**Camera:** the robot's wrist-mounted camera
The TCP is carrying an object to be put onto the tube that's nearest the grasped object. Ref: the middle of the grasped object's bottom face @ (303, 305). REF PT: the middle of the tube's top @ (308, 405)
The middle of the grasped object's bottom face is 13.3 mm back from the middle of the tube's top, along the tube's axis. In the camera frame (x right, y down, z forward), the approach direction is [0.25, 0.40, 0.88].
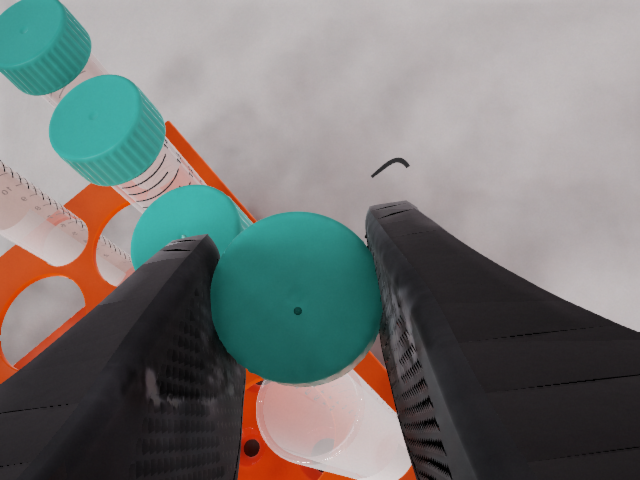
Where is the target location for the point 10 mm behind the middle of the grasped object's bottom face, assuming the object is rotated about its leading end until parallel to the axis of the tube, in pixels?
(280, 280)
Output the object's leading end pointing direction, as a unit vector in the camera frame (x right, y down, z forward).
[0.07, 0.23, 0.97]
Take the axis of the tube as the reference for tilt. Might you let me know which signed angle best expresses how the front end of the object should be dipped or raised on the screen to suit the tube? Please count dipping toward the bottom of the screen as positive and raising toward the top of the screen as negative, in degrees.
+11°
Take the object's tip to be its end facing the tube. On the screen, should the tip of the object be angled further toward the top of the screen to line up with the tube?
No
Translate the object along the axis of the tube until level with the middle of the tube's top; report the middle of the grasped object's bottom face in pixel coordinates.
(327, 332)
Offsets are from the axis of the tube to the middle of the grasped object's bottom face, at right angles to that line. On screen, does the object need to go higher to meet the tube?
No
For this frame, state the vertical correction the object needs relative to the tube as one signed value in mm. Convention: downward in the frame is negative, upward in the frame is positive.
-10.9 mm
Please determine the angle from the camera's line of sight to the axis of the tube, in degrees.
18°
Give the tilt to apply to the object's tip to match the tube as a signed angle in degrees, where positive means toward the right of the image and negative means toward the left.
+11°
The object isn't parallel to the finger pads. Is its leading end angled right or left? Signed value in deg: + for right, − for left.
-1
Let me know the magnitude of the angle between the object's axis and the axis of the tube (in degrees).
15°
